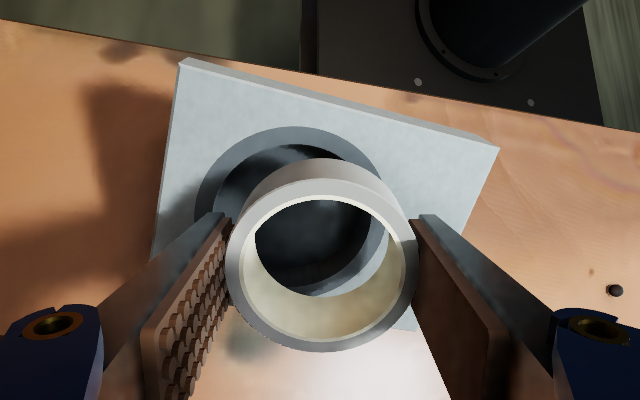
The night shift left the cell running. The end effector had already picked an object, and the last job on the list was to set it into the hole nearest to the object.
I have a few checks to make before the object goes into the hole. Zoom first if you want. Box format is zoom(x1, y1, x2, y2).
zoom(120, 20, 500, 400)
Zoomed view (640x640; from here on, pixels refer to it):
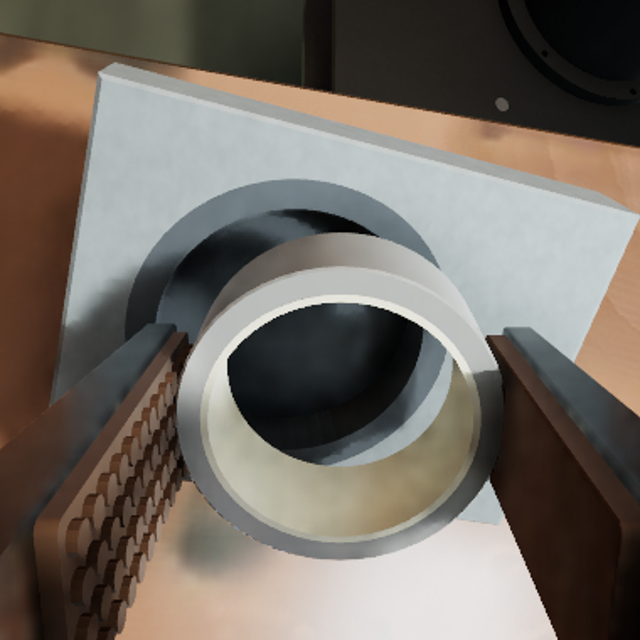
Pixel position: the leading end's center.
(339, 369)
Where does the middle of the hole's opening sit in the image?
(292, 338)
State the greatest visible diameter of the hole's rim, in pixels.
269
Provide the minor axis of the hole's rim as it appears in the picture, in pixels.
238
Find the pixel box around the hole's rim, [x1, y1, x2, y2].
[155, 209, 423, 449]
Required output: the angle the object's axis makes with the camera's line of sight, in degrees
25
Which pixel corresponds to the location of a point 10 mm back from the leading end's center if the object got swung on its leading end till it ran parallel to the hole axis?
(348, 402)
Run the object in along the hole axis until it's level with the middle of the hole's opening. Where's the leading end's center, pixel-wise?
(331, 339)
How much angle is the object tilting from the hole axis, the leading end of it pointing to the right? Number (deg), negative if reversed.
6
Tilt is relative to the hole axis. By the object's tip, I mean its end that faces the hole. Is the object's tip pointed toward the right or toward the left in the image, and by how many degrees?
Toward the right, 6°
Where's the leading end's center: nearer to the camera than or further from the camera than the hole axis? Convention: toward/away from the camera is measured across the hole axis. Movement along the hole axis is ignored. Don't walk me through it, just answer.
Further
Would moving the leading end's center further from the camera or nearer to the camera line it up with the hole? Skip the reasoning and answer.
Nearer
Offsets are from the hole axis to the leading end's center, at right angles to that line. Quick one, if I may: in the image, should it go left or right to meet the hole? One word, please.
left
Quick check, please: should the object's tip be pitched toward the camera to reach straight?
Yes
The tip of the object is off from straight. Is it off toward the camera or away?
away
